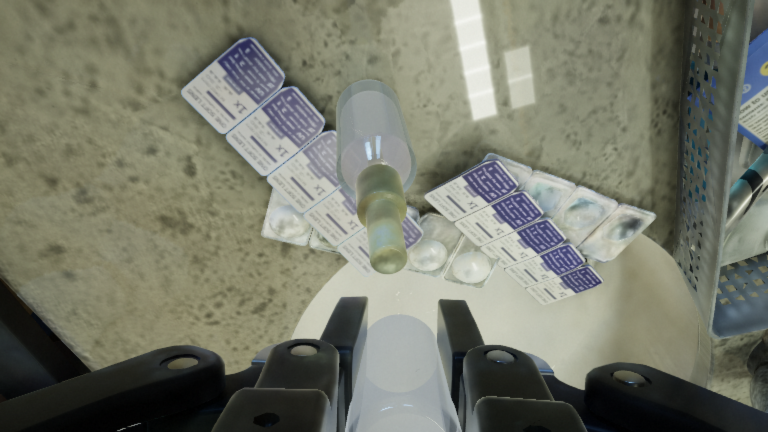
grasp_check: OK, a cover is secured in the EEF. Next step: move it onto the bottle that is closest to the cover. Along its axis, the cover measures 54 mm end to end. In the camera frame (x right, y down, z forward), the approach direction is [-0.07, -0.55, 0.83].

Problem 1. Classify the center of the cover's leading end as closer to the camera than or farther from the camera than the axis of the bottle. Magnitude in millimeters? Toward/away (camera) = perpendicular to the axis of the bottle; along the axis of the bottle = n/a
5 mm farther
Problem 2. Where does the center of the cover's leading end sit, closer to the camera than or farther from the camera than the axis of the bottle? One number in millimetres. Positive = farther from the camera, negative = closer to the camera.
5
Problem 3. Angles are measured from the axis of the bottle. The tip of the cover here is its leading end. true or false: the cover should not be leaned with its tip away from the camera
true
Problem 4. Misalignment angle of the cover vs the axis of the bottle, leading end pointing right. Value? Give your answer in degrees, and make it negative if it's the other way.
1.4
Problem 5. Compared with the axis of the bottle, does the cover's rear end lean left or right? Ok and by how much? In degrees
1.4 degrees left
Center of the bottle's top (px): [389, 261]
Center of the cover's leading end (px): [399, 353]
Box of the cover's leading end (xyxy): [359, 314, 438, 392]
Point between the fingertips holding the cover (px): [401, 336]
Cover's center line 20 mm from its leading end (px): [400, 380]
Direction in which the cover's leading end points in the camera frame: [0.02, -0.03, 1.00]
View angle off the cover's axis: 17.1 degrees
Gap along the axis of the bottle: 33 mm
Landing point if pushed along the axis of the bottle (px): [389, 273]
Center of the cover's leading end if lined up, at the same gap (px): [399, 340]
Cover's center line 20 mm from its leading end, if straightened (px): [407, 420]
